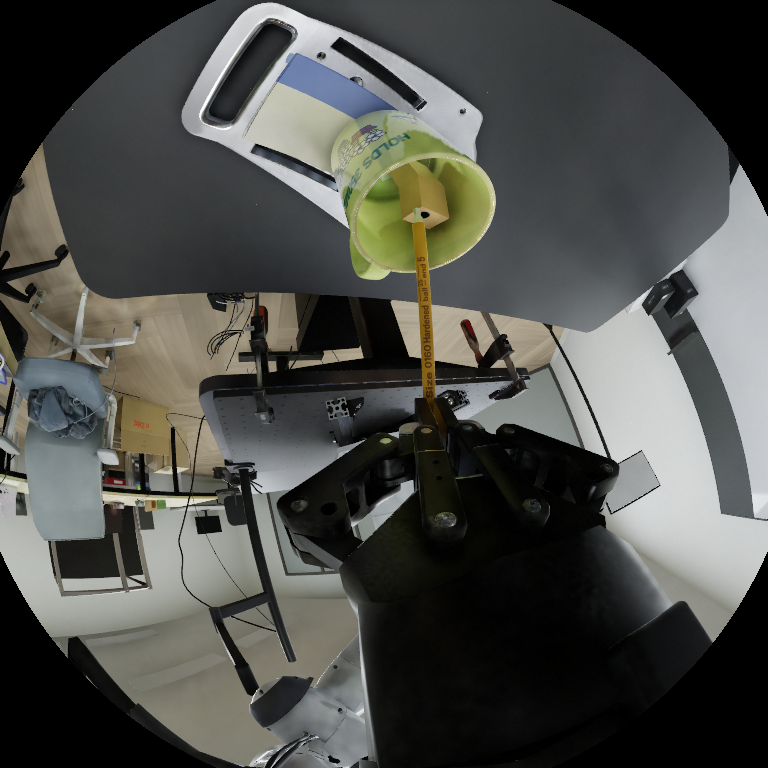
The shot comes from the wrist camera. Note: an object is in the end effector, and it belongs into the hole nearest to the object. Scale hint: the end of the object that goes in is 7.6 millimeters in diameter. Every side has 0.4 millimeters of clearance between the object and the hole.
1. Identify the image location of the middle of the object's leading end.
(416, 208)

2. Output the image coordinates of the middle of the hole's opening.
(422, 215)

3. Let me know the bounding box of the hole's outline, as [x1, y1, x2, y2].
[416, 211, 429, 218]

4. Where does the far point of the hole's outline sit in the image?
(423, 218)

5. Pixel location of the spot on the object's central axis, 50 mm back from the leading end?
(423, 283)

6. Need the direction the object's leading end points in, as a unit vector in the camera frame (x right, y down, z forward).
[-0.06, -0.99, -0.12]

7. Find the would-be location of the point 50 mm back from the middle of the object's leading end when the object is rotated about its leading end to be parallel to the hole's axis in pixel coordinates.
(424, 281)

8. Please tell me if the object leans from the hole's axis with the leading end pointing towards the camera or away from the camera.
Towards

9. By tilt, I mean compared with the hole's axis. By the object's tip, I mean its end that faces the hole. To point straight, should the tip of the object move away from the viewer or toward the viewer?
away

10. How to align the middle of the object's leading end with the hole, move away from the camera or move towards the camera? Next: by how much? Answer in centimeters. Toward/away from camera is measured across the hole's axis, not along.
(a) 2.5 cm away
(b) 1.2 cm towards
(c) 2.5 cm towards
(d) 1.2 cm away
d

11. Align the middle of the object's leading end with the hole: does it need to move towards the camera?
No
